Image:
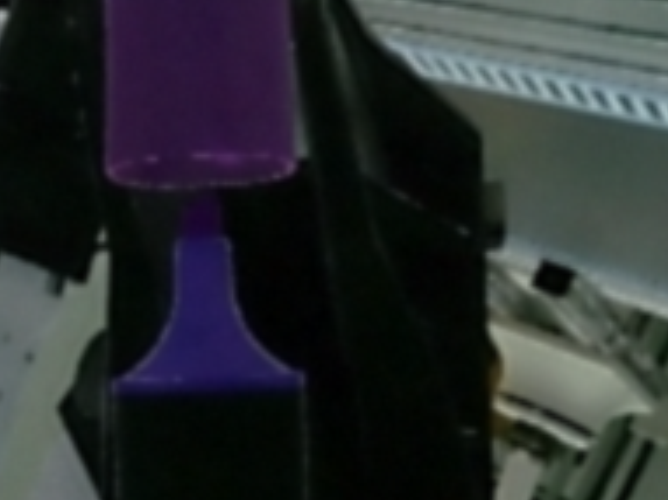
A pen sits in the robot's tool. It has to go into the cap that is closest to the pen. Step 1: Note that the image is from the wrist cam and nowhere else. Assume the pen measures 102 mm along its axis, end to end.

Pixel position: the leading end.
[201, 194]
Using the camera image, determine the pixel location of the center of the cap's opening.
[201, 171]
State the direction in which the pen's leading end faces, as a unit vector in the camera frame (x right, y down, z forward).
[-0.04, -1.00, -0.03]
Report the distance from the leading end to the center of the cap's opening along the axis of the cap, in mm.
3 mm
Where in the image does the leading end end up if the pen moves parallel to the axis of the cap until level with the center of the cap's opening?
[200, 171]
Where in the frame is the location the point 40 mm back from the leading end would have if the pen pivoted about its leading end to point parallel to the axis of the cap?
[207, 475]
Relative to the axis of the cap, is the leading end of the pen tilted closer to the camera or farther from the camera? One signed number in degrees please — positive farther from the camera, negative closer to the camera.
-6
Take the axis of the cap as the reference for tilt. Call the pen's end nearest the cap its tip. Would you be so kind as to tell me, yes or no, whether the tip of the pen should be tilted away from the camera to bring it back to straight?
Yes
